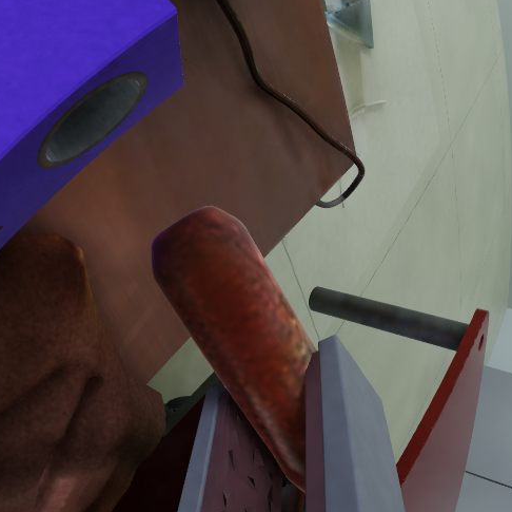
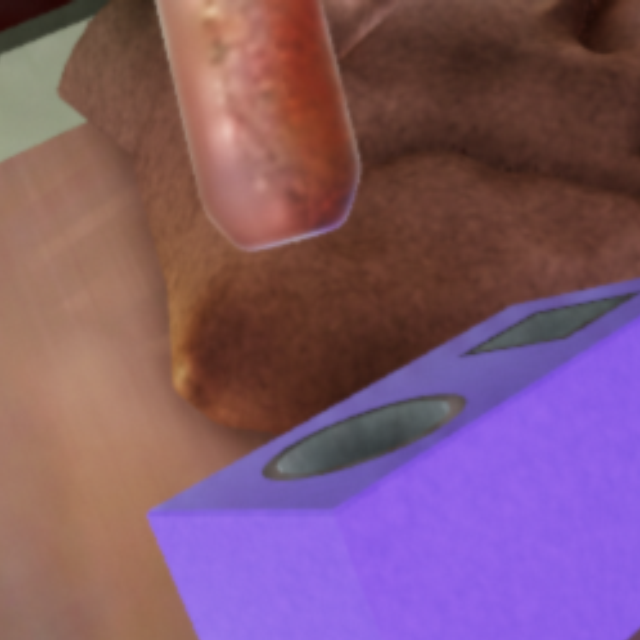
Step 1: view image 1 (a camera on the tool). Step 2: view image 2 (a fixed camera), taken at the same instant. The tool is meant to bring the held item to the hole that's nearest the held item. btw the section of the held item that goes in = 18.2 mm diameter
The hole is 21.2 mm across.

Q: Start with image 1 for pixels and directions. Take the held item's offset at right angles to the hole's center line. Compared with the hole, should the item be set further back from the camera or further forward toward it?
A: Further back

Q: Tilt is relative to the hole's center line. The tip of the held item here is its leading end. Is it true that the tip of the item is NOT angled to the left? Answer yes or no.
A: yes

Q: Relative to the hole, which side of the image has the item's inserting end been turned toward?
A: Right
